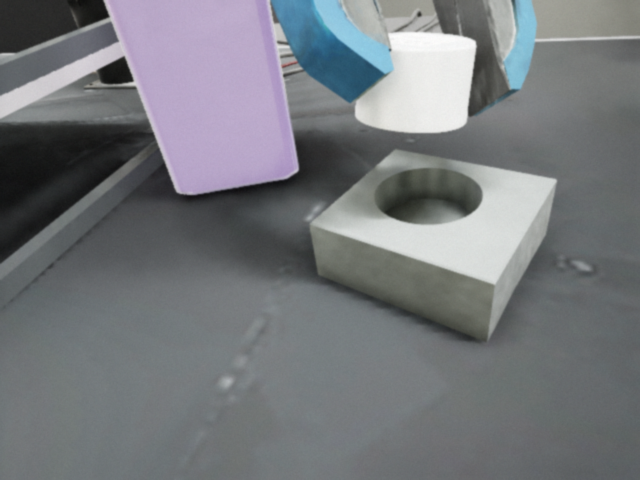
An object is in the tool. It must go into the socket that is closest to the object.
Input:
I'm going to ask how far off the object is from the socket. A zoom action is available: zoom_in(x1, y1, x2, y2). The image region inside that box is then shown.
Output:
zoom_in(230, 0, 560, 330)
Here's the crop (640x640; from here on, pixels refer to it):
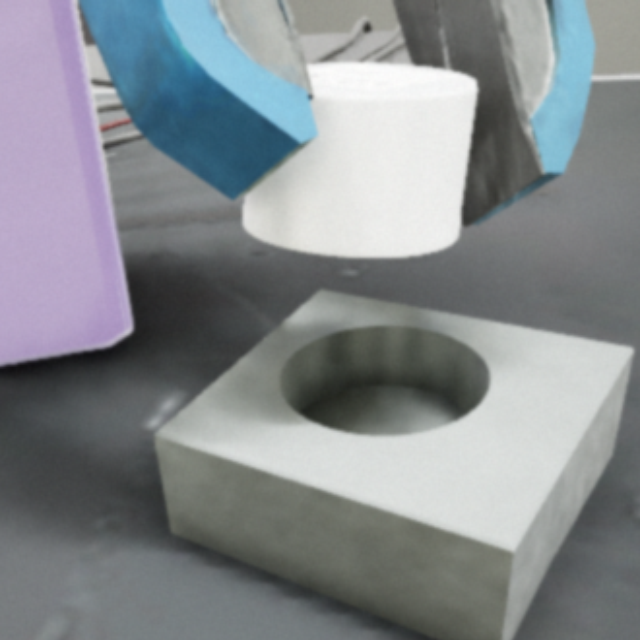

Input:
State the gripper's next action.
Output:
Tilt the object's rear end 6° to the left and 7° nearer to the camera, pivoting on its leading end. Move the object 7 mm to the right and 3 mm nearer to the camera. Then guide it straight in.

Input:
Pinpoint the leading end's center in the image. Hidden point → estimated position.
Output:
(349, 227)

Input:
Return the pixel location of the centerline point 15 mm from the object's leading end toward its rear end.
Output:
(356, 146)

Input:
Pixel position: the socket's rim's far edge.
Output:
(380, 325)

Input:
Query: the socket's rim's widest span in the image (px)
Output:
210

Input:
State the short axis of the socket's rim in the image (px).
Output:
110

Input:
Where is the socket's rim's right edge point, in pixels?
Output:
(490, 373)

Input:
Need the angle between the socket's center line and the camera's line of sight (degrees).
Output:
58

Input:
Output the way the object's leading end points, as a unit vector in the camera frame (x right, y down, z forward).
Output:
[0.01, 0.86, 0.52]

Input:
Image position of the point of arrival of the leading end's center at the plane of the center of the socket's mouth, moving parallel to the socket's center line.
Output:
(350, 370)

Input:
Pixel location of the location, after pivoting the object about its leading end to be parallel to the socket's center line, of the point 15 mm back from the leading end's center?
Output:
(348, 149)
